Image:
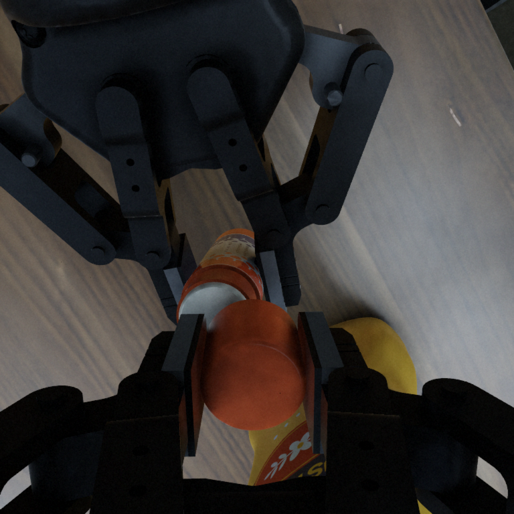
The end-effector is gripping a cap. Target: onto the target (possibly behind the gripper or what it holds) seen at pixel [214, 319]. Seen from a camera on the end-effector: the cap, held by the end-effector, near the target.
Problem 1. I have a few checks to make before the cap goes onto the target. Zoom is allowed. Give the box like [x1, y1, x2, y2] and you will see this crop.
[150, 230, 410, 490]
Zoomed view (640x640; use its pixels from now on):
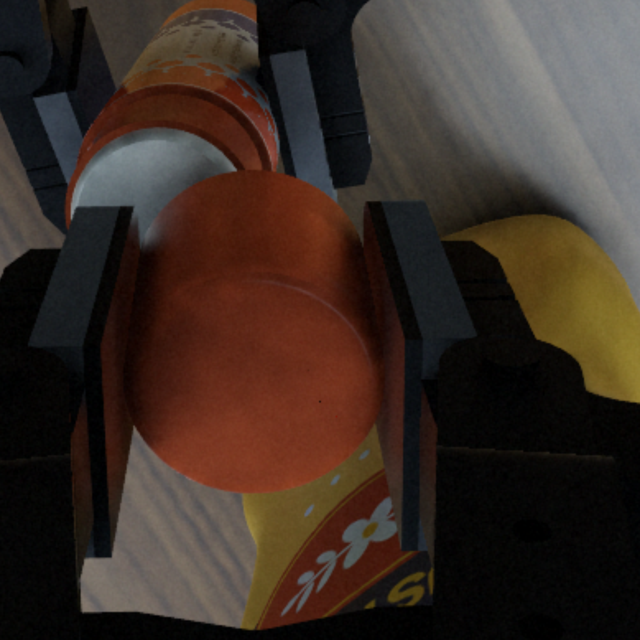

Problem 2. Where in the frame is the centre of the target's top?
(157, 220)

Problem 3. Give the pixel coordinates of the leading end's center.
(251, 274)

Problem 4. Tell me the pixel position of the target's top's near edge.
(182, 136)

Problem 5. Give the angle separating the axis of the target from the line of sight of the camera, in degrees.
20°

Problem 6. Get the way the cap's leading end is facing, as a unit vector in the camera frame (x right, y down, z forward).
[-0.02, -0.33, 0.94]

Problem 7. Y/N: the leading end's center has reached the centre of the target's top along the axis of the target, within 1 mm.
No

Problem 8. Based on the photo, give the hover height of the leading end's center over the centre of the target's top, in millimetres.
8.6 mm

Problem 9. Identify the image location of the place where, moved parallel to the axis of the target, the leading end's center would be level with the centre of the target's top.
(256, 250)

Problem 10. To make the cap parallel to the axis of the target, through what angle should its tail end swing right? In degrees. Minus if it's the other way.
-6

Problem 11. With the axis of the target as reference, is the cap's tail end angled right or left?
Right

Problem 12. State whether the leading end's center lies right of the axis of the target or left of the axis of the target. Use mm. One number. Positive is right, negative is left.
+13.0

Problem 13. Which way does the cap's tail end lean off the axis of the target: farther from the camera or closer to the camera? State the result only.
Farther
